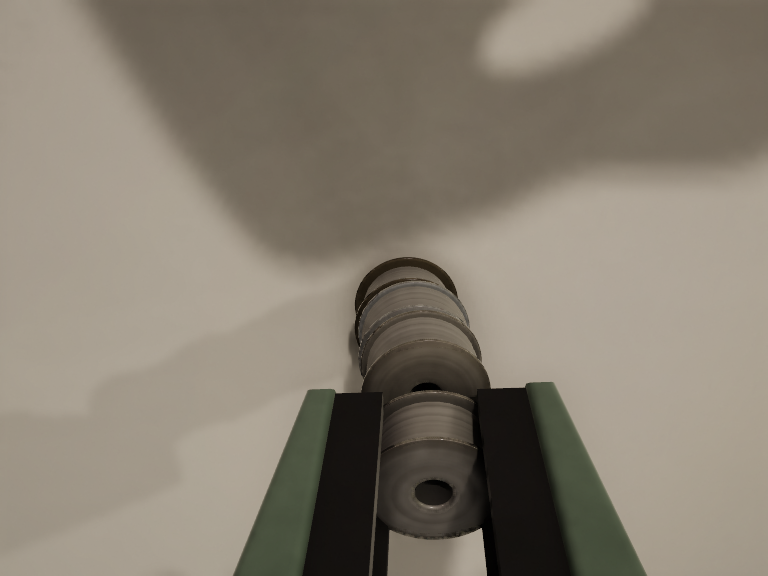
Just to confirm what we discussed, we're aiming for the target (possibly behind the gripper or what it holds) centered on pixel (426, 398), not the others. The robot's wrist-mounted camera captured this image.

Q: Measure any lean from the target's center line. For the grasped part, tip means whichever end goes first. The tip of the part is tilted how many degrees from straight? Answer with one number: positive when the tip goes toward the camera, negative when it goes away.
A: +6°
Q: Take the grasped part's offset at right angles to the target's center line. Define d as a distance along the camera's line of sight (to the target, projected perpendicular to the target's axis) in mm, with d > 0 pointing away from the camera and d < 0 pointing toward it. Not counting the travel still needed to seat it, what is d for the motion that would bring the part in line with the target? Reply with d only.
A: -3.9
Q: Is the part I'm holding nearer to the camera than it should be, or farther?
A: It's farther than it should be.
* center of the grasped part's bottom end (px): (431,438)
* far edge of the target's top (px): (434,450)
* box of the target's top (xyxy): [361, 342, 491, 451]
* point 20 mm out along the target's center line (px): (438,480)
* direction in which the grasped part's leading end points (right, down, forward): [0.03, -0.54, 0.84]
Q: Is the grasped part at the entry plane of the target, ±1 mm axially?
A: no
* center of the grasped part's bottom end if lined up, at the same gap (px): (429,419)
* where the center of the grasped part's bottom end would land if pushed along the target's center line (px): (428,417)
